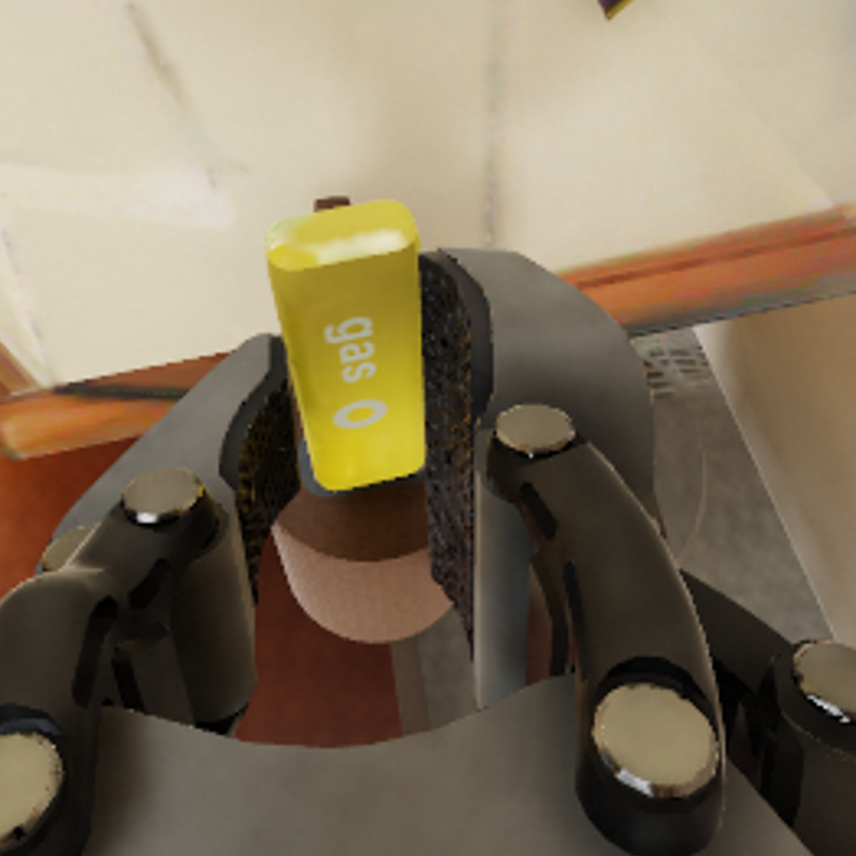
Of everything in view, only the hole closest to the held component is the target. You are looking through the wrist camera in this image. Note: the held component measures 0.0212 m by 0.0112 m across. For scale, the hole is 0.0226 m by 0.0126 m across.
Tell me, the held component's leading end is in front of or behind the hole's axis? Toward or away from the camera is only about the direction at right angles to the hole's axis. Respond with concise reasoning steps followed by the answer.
Leading end at (369, 461), hole at (370, 453)
Gap along the axis ≈ 1.7 mm
Pushed straight in, it lands at (370, 465)
Its miss has a component of 12.1 px toward the viewer
Scale that way ≈ 4.68 px/mm
Offset = 12.1 / 4.68 = 2.6 mm
So: In front
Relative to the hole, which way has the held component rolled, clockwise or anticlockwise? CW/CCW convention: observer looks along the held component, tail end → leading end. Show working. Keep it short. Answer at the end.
Across its leading end, its midline runs from (316, 473) to (422, 449)
Matched to the hole, that would run from (315, 470) to (422, 453)
So it's rolled about 4° anticlockwise
So: Anticlockwise
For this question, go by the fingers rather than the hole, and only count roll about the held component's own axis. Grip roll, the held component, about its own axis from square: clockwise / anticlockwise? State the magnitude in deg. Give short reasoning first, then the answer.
Across its leading end, its midline runs from (316, 473) to (422, 449)
Square in the fingers, that would run from (315, 465) to (423, 457)
So it's rolled about 10° anticlockwise
So: 10 degrees anticlockwise
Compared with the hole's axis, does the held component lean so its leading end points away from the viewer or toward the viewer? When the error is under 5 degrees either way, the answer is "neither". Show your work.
Leading end at (369, 461)
50 mm back along its center line: (347, 285)
If it were straight, that would be at (356, 296)
The difference has a component of 12.1 px away from the viewer
At about 5.39 px/mm, that's 12.1 / 5.39 = 2.2 mm
Its tail end leans asin(2.2 / 50) = 3° that way, so its leading end points toward the viewer
So: neither
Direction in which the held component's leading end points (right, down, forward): [0.03, 0.65, 0.76]
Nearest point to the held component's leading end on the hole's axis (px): (369, 449)
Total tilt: 3 degrees
